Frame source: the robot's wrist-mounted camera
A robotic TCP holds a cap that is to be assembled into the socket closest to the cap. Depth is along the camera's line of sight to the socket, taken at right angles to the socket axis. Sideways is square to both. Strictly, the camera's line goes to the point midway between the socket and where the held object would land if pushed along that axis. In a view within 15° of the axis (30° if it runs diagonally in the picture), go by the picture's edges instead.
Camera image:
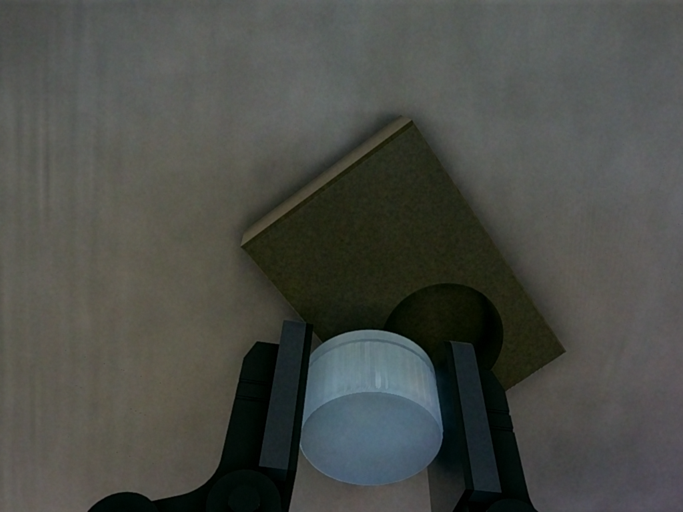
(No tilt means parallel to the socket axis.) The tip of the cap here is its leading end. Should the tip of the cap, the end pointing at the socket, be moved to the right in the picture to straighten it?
No

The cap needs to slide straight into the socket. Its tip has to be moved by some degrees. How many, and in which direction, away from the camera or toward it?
12.1 degrees, away from the camera.

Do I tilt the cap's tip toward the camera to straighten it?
No.

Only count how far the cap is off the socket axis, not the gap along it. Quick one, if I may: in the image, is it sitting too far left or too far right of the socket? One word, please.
left

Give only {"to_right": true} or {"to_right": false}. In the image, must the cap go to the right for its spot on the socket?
{"to_right": true}
